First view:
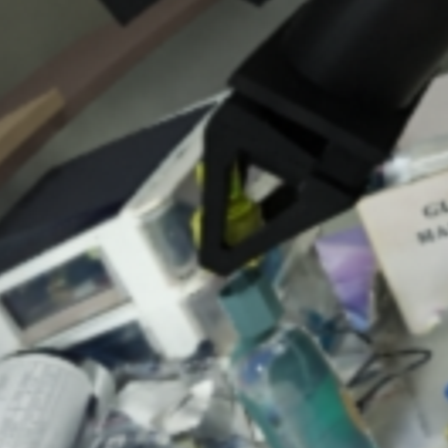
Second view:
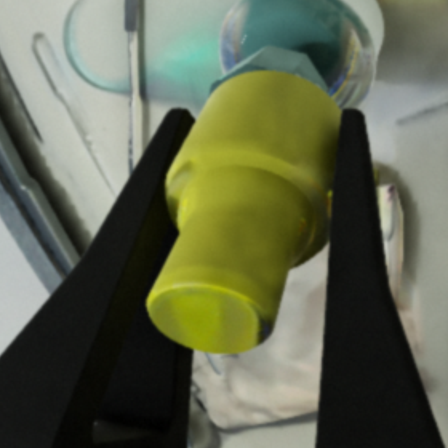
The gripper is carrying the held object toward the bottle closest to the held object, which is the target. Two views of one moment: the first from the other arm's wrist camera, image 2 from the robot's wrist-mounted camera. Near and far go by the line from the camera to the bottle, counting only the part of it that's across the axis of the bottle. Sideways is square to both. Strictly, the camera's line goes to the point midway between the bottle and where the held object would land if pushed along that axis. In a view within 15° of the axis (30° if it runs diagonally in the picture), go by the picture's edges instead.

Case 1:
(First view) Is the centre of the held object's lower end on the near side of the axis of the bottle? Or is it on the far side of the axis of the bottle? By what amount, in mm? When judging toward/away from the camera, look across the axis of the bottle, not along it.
Far side, 5.0 mm
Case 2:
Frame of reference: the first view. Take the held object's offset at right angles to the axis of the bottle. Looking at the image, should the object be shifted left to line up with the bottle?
Yes
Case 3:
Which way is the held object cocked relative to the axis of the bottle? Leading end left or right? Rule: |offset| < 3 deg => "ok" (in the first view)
Left
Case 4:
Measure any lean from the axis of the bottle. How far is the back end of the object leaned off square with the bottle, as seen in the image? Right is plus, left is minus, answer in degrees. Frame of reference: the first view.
13°
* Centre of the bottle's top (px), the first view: (240, 283)
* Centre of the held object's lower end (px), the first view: (234, 259)
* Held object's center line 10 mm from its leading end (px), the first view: (230, 239)
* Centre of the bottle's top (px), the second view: (257, 119)
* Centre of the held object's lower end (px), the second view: (275, 135)
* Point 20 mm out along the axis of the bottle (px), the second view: (234, 149)
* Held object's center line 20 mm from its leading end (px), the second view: (253, 198)
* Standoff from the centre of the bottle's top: 10.2 mm
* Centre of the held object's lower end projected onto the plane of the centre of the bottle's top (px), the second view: (285, 120)
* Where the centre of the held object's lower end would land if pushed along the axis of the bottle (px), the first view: (244, 277)
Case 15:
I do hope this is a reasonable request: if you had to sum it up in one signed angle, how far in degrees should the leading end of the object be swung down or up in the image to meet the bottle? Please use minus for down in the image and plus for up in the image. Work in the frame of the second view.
-15°
